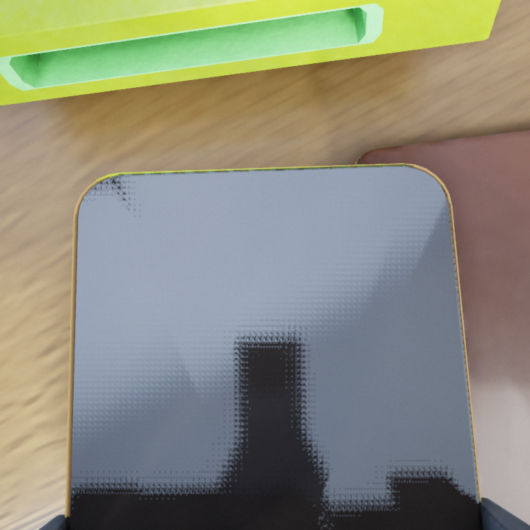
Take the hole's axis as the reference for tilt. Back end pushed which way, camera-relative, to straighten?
Toward the camera.

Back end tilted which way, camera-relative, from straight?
Away from the camera.

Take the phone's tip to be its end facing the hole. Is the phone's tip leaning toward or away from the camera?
It's leaning toward the camera.

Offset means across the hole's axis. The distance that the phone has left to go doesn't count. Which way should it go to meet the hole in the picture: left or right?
Left

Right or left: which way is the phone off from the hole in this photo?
It's off to the right.

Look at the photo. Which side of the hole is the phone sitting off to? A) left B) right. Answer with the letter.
B

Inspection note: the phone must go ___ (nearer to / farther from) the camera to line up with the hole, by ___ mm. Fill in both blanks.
Nearer to, 6.4 mm

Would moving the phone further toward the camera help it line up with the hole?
Yes

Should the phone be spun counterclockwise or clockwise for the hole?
Counterclockwise

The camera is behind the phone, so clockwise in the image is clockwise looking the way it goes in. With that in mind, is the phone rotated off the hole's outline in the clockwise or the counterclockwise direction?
It's rotated off in the clockwise direction.

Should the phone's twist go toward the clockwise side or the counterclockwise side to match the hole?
counterclockwise
